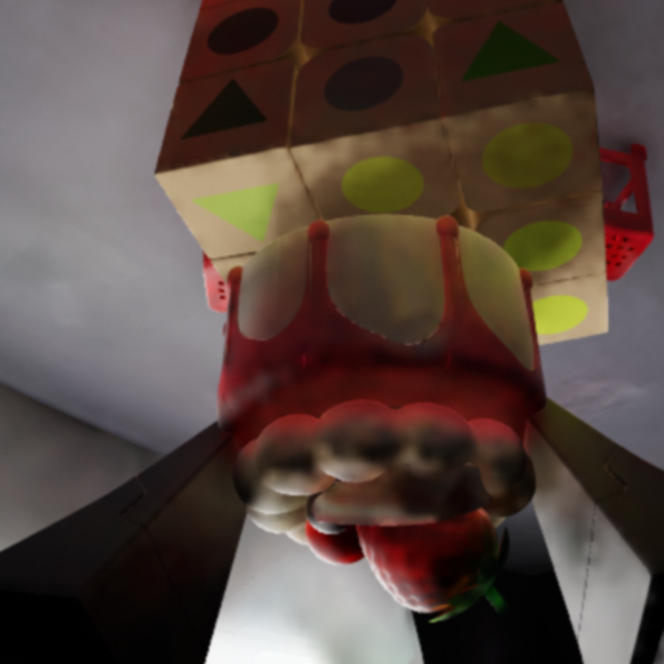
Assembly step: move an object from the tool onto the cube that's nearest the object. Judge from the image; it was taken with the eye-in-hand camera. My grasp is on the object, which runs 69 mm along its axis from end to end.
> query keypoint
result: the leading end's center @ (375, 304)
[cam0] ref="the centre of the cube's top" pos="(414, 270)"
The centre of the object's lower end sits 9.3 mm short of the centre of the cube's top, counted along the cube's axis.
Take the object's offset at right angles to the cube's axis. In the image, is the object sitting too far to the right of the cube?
No

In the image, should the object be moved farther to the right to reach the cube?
Yes

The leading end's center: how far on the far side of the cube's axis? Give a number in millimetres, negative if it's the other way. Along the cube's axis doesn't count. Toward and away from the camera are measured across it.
-0.6

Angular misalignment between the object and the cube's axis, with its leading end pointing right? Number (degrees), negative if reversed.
-1

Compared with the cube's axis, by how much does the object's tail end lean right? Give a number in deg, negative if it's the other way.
1

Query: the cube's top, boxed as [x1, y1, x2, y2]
[149, 85, 609, 384]

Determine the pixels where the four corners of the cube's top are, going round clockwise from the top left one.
(149, 176), (600, 85), (609, 335), (293, 384)

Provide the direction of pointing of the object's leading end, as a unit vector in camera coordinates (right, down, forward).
[-0.03, -0.73, 0.68]

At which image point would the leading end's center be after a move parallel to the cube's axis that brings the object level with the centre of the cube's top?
(375, 270)

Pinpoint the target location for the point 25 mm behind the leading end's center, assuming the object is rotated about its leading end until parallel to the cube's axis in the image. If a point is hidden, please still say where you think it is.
(378, 406)
